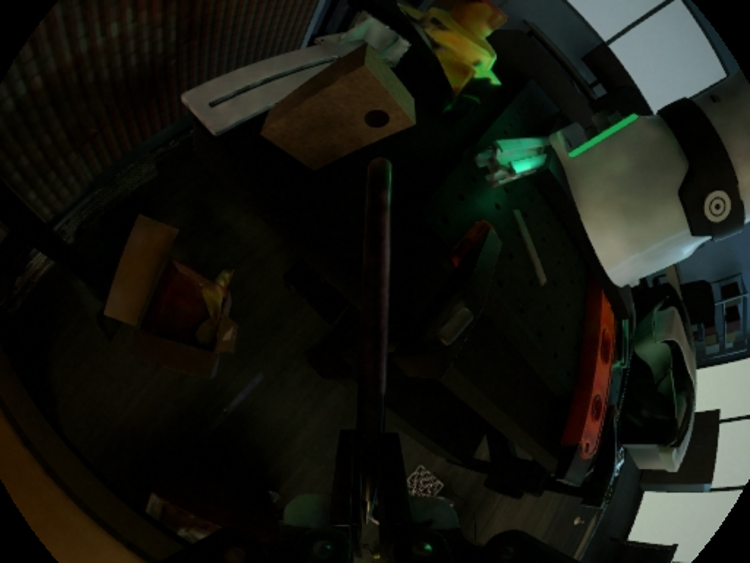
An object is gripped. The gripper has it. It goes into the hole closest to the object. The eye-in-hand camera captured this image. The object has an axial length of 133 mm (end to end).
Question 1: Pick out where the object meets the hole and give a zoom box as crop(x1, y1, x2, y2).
crop(290, 90, 440, 240)
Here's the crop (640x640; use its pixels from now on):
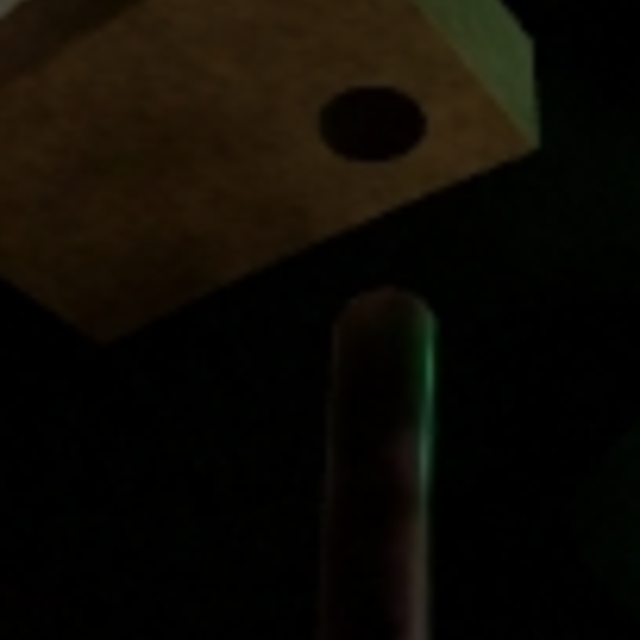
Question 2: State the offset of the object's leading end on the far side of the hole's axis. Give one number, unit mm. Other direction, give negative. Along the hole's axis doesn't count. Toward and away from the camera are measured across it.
+3.1
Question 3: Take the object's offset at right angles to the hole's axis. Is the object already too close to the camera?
No
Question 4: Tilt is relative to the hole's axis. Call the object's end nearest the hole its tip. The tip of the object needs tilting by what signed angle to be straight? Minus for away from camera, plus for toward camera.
-6.0°
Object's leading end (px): x=386, y=309
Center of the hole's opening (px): x=371, y=125
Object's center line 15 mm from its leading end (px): x=381, y=454
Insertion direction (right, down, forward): [0.04, -0.95, 0.30]
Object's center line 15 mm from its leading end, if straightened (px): x=380, y=444
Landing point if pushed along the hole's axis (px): x=394, y=149
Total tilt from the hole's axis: 6.1°
